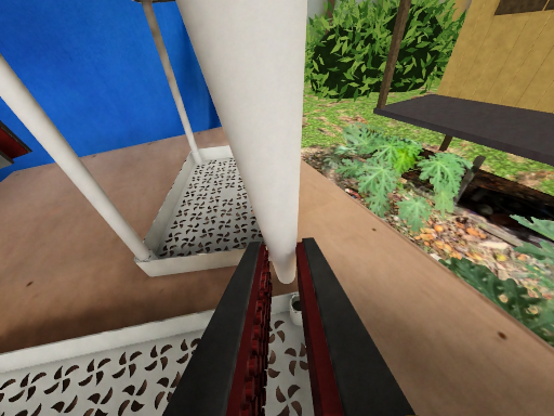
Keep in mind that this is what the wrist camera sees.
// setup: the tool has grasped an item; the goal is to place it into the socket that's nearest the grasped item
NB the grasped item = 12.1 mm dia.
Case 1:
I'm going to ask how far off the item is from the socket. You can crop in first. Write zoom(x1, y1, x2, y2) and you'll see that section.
zoom(250, 220, 360, 330)
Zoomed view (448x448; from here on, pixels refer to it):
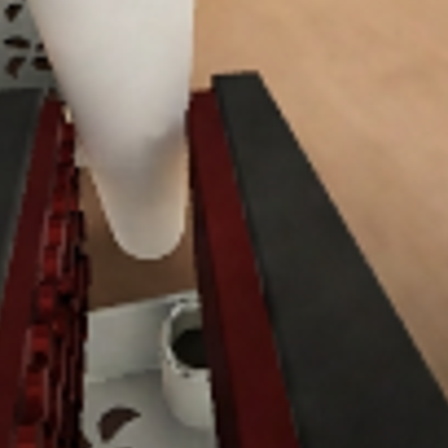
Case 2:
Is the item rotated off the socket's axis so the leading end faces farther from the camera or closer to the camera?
Farther
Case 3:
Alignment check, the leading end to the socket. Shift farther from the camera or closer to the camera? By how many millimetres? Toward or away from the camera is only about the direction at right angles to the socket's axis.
Closer, 0.6 mm
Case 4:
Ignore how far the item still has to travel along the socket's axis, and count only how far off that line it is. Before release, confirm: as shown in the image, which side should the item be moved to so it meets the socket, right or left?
Right
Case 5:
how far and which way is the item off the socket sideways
8.6 mm left
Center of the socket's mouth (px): [200, 337]
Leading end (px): [147, 221]
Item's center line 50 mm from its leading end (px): [134, 135]
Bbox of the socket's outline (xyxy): [169, 307, 231, 369]
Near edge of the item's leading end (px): [148, 259]
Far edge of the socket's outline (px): [198, 306]
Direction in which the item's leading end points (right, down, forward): [0.07, 0.48, 0.87]
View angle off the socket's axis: 24.4°
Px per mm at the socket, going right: 5.0
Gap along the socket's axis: 41.6 mm
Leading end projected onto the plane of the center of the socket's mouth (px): [157, 335]
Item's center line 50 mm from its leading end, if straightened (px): [130, 7]
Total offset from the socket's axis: 8.6 mm
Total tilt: 20.7°
